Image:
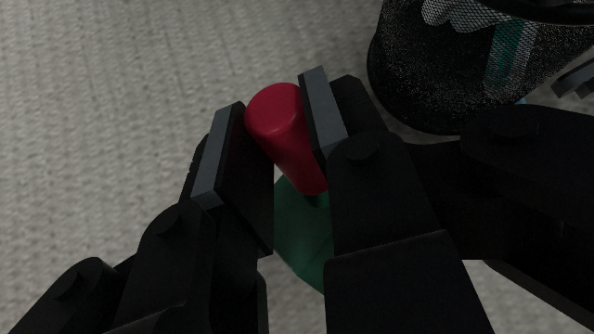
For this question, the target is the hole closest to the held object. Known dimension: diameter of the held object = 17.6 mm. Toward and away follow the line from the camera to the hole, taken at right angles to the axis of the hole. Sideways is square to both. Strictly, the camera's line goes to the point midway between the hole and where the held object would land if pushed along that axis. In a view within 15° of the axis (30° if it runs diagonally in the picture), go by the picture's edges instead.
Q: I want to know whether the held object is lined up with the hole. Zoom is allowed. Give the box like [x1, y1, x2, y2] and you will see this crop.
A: [220, 50, 410, 240]
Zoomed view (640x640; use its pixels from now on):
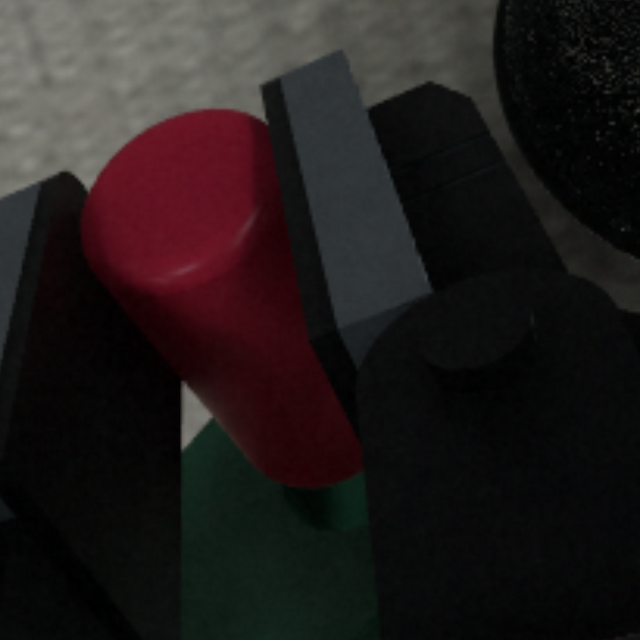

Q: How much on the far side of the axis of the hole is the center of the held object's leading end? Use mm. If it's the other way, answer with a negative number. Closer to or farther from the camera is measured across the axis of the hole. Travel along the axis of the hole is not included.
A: 1.7

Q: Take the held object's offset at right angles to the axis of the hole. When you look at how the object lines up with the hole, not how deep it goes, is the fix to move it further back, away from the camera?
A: No

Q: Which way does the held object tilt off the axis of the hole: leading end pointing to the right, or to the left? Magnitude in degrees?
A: 5° left

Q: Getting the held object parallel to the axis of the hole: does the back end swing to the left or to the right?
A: left

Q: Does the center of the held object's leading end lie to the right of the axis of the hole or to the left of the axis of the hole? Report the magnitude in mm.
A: 0.1 mm left

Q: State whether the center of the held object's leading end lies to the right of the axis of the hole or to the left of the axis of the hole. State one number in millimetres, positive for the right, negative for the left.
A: -0.1

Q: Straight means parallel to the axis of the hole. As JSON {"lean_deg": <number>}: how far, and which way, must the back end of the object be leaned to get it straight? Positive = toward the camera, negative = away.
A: {"lean_deg": -14}

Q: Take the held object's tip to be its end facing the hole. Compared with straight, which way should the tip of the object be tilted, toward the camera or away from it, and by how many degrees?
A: Toward the camera, 14°

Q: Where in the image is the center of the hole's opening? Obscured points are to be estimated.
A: [360, 451]

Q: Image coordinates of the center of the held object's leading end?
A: [326, 414]

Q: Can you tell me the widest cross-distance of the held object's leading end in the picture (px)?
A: 176

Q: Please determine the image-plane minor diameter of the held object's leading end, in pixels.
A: 142

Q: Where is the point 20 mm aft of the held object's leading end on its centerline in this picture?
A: [248, 298]

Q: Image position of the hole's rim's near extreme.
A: [404, 501]

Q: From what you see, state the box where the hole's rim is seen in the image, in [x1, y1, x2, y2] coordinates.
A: [282, 377, 443, 530]

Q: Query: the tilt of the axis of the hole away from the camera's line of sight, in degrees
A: 48

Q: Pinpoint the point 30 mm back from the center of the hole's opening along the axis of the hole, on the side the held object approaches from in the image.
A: [185, 253]

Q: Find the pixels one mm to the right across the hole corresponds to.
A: 10.0

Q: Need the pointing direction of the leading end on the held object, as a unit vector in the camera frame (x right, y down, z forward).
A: [0.38, 0.51, 0.78]

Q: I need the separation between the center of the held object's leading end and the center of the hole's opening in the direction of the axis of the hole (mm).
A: 5.2

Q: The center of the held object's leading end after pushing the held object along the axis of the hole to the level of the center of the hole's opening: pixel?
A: [352, 443]

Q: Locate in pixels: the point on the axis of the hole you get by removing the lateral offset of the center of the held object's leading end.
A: [334, 421]

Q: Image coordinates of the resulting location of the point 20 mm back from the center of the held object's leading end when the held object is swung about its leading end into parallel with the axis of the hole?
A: [210, 283]
